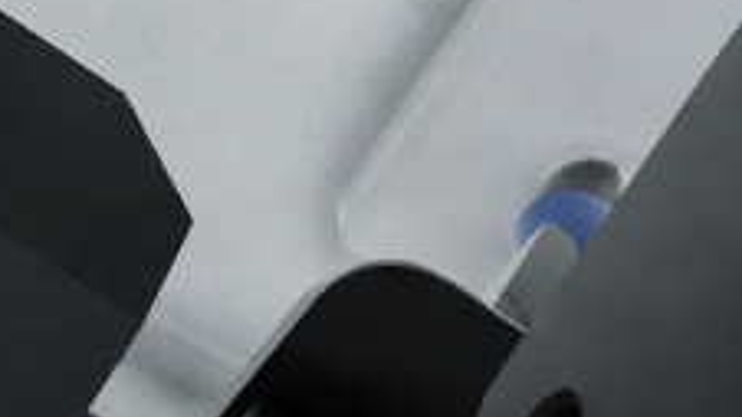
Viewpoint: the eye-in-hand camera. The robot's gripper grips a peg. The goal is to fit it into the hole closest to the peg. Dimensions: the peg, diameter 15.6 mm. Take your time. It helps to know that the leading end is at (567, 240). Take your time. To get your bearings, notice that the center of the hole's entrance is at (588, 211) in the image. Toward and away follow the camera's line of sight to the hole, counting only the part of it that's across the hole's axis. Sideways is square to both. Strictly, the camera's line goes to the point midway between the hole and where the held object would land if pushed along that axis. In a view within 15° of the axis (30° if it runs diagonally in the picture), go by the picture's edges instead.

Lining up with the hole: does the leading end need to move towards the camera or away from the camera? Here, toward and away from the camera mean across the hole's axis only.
Away
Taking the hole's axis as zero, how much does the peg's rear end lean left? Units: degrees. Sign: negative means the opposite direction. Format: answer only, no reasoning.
6
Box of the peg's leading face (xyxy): [512, 187, 622, 293]
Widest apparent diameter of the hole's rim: 108 px
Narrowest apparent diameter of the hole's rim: 101 px
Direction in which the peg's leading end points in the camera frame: [-0.05, -0.16, 0.99]
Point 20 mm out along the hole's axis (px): (619, 259)
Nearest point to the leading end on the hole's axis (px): (621, 262)
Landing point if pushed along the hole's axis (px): (539, 191)
